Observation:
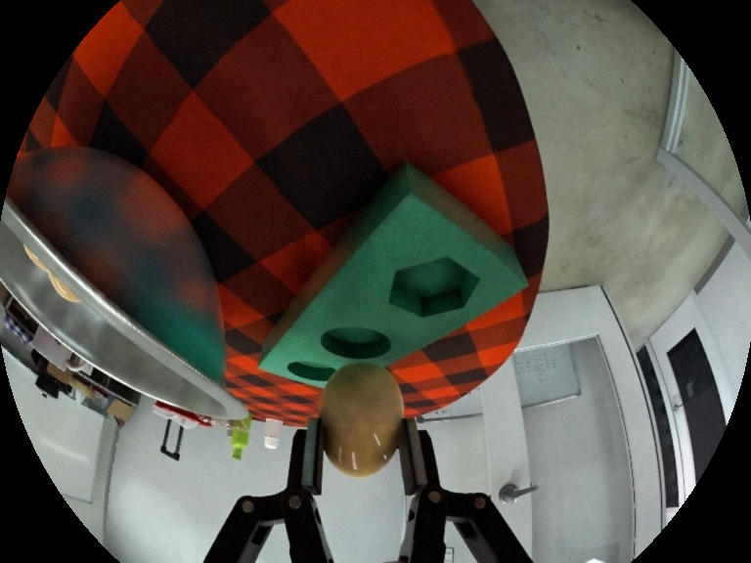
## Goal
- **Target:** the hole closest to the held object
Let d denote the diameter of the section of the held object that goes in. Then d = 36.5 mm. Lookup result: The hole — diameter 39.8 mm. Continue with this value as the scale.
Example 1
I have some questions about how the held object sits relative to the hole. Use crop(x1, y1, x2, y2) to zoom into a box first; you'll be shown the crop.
crop(260, 300, 500, 540)
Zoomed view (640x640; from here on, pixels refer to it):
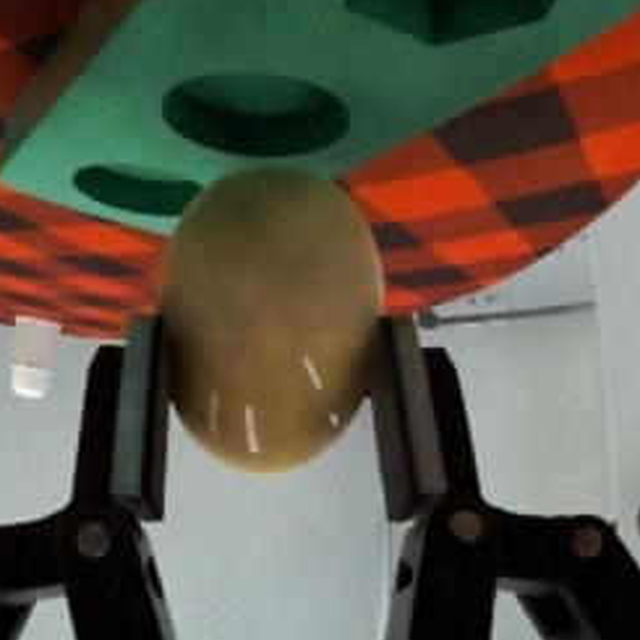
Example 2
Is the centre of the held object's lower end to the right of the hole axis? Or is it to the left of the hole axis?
Right
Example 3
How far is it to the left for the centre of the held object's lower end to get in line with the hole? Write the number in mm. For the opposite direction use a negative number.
6
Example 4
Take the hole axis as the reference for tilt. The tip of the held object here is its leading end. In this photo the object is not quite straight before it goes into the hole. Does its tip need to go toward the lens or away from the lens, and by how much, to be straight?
Away from the lens, 19.2°
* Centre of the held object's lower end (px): (279, 163)
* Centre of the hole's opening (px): (255, 119)
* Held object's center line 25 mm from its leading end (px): (271, 284)
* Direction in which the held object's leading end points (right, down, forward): [0.06, -0.93, 0.36]
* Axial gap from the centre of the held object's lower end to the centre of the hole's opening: 10 mm
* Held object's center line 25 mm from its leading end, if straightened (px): (273, 282)
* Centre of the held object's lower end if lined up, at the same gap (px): (252, 161)
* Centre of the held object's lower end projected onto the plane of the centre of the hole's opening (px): (282, 121)
